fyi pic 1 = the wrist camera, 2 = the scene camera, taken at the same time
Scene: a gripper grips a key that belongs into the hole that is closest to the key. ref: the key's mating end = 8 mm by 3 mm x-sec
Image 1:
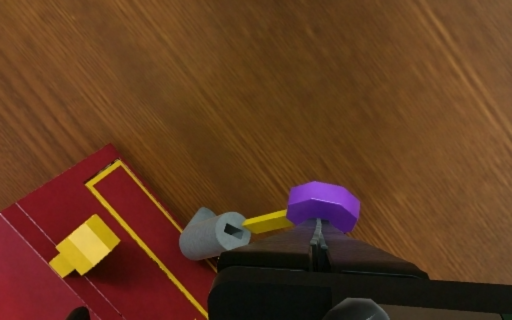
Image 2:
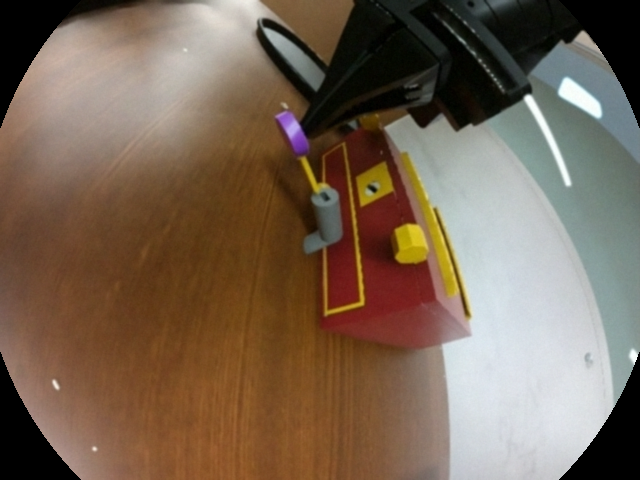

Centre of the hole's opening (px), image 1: (233, 231)
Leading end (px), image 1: (246, 227)
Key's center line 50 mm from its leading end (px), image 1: (343, 204)
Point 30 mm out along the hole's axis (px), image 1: (272, 220)
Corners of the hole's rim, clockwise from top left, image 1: (226, 222), (243, 231), (241, 239), (223, 231)
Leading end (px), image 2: (316, 192)
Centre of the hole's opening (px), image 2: (324, 196)
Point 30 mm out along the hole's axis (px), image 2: (317, 156)
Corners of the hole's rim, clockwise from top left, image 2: (318, 193), (324, 191), (331, 199), (325, 201)
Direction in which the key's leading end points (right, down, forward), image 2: [0.33, 0.67, 0.66]
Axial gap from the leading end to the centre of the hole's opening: 2 mm
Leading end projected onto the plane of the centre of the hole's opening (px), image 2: (317, 194)
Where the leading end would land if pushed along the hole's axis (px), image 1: (244, 228)
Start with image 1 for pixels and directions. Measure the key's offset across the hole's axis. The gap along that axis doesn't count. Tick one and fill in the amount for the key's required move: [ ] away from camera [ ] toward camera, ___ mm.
Toward camera, 5 mm
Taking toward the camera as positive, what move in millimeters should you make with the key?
5 mm
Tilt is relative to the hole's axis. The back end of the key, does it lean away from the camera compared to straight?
Yes
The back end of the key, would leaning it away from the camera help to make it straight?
No
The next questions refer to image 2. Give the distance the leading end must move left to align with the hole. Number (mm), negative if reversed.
-4
